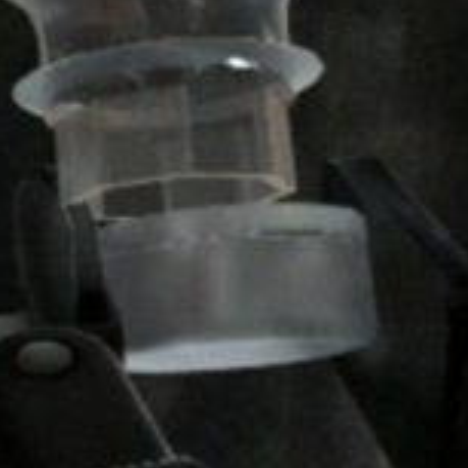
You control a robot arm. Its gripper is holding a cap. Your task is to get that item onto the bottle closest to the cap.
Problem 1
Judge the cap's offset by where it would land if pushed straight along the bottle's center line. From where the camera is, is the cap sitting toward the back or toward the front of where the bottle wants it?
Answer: back
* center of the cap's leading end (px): (218, 232)
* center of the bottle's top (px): (179, 198)
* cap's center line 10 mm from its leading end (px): (229, 333)
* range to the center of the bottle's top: 15.8 cm
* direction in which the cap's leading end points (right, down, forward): [-0.07, -0.95, 0.31]
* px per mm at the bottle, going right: 10.1
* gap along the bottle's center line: 3.2 mm
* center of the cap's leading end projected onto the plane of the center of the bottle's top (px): (215, 201)
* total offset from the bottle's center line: 4.4 mm
